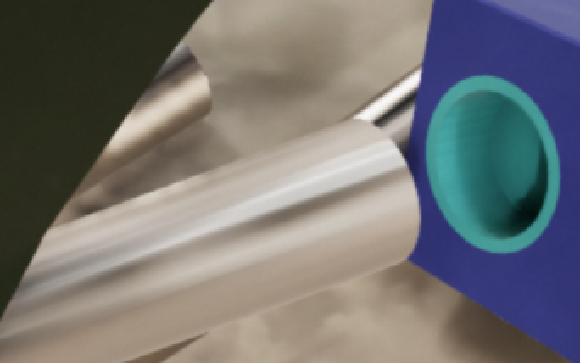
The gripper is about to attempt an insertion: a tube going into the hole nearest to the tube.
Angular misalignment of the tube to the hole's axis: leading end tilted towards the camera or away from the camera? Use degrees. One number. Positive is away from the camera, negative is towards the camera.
-8
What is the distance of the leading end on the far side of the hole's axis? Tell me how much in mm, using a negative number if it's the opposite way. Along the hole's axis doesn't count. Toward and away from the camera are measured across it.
0.5
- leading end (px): [373, 192]
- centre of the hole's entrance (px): [489, 166]
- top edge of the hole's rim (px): [471, 91]
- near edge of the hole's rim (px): [545, 151]
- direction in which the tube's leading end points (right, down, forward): [0.77, -0.37, 0.52]
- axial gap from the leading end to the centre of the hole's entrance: 23.5 mm
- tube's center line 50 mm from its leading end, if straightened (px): [56, 273]
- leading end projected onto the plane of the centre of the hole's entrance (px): [486, 162]
